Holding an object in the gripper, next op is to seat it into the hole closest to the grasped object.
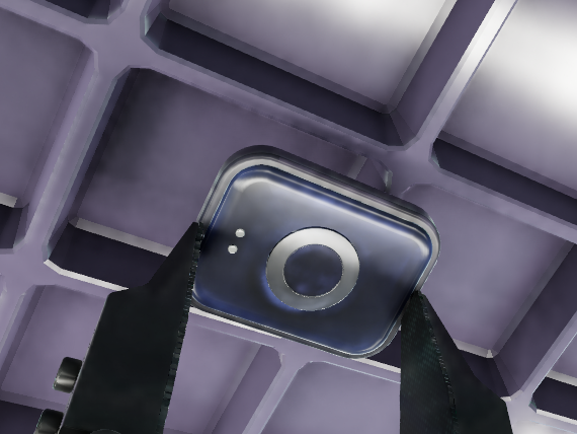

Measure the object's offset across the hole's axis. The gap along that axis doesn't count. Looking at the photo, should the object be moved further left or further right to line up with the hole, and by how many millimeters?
Further left, 19.4 mm
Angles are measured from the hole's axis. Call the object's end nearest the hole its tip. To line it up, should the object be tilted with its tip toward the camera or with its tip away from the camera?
Tilt it 6.0° with its tip toward the camera.
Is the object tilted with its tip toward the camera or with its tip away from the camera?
It's tilted 6.0° with its tip away from the camera.
